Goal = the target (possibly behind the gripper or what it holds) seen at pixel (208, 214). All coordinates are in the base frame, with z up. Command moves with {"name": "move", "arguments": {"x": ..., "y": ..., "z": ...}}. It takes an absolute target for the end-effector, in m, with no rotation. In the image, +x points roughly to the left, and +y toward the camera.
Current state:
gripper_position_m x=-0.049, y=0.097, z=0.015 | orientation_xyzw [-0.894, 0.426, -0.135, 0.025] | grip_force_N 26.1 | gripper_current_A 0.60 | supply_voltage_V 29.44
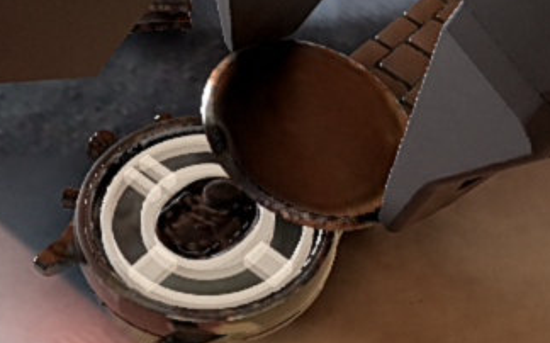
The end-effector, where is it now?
x=-0.049, y=0.097, z=0.015
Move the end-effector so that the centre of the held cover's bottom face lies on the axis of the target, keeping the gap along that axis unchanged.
{"name": "move", "arguments": {"x": -0.032, "y": 0.110, "z": 0.015}}
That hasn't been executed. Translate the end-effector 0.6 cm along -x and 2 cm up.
{"name": "move", "arguments": {"x": -0.055, "y": 0.097, "z": 0.035}}
